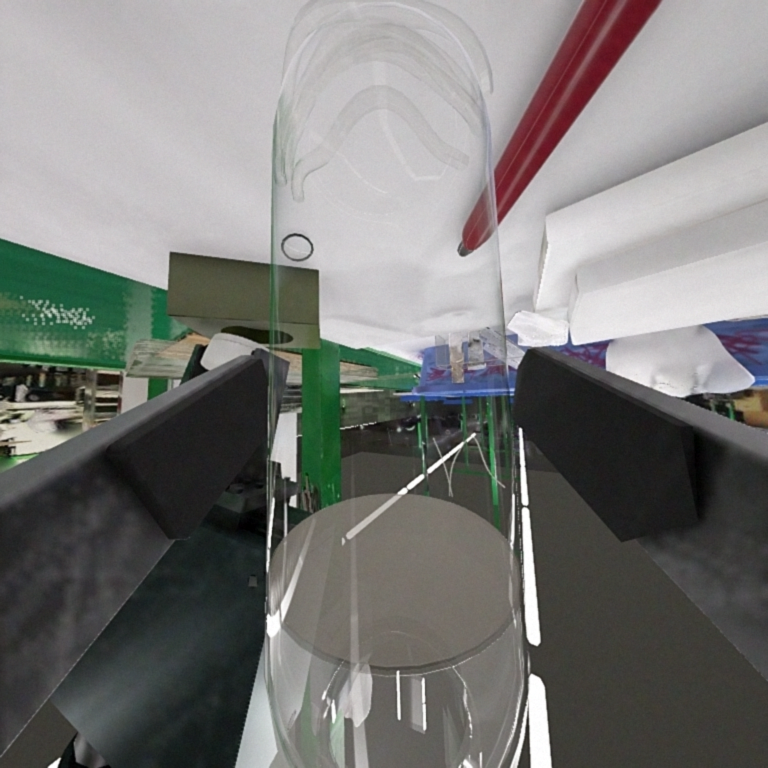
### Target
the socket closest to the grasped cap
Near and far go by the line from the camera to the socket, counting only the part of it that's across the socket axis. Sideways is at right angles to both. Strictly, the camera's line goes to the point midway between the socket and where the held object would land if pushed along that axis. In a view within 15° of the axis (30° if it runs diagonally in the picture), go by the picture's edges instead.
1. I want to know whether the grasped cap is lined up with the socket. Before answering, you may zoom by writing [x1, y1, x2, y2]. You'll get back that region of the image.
[150, 250, 320, 420]
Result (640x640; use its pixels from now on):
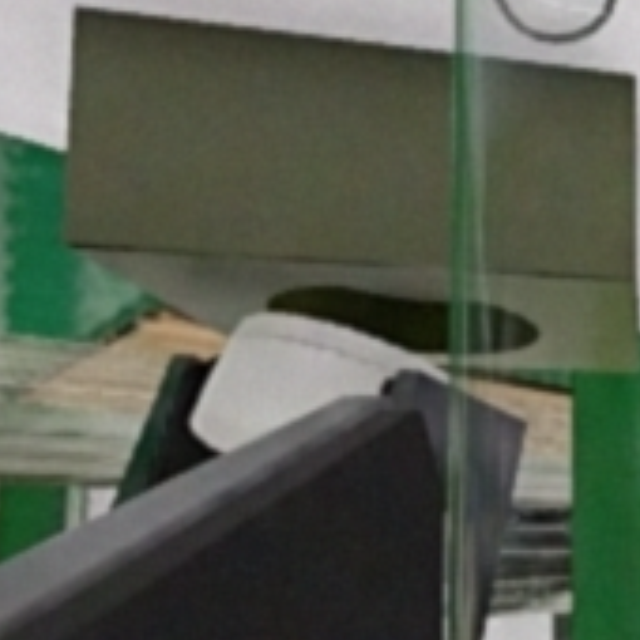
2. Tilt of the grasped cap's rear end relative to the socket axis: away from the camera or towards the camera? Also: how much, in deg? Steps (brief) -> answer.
If it were straight, the grasped cap would be seen about 78° from end-on
It's seen about 73° from end-on
Its rear end leans 78 - 73 = 5° towards the camera, so its leading end points away from the camera
Answer: 5° towards
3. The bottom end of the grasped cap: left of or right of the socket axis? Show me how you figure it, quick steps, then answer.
Leading end at (371, 375), socket at (412, 324)
Gap along the axis ≈ 10.3 mm
Pushed straight in, it lands at (372, 317)
Its miss has a component of 40.2 px left
Scale that way ≈ 6.61 px/mm
Offset = 40.2 / 6.61 = 6.1 mm
Answer: Left
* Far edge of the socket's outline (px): (409, 353)
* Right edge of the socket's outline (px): (539, 338)
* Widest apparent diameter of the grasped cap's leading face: 265 px
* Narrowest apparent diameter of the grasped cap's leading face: 65 px
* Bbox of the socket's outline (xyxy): [265, 284, 540, 355]
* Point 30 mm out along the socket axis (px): (409, 492)
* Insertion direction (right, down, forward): [-0.03, -1.00, 0.08]
